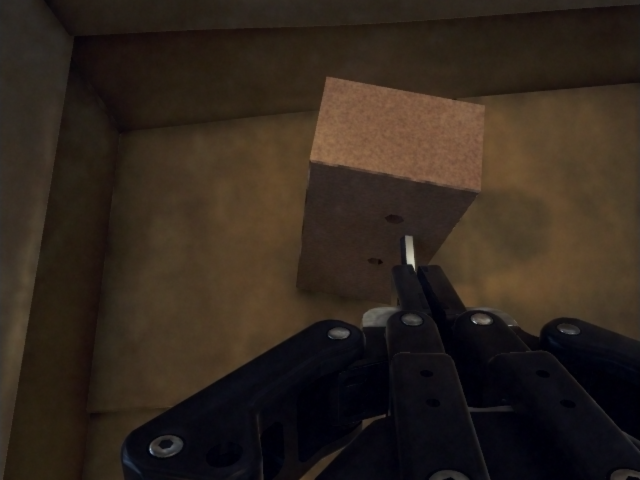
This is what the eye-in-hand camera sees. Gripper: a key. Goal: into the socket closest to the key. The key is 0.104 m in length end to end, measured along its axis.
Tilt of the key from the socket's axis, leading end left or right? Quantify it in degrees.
8° left

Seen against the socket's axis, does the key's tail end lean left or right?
right

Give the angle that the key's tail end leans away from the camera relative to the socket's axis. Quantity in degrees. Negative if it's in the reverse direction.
-12

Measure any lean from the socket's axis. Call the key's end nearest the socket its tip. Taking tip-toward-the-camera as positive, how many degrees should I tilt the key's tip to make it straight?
12 degrees

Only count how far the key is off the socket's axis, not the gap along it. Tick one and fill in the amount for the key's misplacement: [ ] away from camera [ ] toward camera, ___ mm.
Away from camera, 9.5 mm

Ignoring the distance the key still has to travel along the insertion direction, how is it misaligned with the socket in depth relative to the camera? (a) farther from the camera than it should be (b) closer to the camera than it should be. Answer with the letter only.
a

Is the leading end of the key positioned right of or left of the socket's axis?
right

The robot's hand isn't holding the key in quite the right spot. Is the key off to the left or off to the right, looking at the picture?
It's off to the right.
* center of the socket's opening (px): (394, 219)
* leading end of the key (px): (407, 239)
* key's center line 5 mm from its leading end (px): (408, 250)
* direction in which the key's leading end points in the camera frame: [0.04, -0.80, 0.60]
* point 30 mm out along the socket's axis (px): (384, 300)
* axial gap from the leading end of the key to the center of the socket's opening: 2.5 mm
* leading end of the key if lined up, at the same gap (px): (393, 225)
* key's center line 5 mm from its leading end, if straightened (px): (405, 251)
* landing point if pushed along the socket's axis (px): (408, 232)
